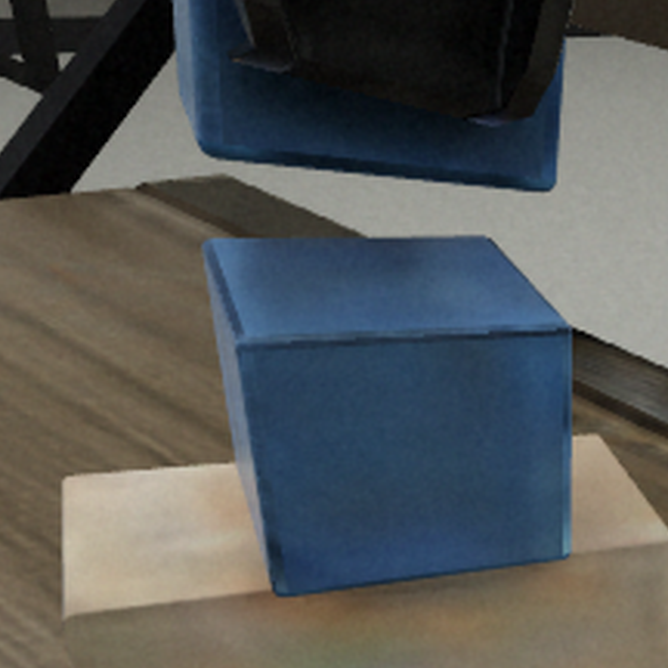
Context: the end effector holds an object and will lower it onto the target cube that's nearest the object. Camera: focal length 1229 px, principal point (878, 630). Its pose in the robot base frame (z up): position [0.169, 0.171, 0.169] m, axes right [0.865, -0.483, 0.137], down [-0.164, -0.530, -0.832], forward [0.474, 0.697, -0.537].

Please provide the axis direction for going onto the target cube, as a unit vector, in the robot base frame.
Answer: [0.00, 0.00, -1.00]
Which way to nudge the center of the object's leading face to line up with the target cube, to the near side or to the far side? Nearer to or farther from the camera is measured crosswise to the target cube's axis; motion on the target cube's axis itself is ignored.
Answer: Near side
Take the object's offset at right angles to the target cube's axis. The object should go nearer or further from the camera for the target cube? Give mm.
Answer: Nearer, 5.7 mm.
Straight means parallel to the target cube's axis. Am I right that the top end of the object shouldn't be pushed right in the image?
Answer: Yes
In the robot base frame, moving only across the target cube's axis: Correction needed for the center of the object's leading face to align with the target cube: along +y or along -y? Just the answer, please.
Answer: -y
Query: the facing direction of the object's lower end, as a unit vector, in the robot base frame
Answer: [-0.09, -0.06, -0.99]
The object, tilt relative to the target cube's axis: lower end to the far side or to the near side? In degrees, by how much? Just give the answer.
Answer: 4.0° to the near side
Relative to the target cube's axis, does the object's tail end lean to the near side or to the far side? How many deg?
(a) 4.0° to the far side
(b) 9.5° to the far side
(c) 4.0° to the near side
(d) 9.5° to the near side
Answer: a
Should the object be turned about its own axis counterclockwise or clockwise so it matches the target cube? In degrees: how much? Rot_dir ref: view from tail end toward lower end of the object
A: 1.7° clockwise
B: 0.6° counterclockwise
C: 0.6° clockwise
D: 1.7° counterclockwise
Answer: D
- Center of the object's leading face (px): (364, 148)
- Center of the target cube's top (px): (382, 279)
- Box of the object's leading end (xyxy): [178, 102, 560, 197]
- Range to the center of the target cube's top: 13.7 cm
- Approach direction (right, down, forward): [-0.14, 0.83, 0.54]
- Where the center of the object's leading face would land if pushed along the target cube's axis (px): (374, 261)
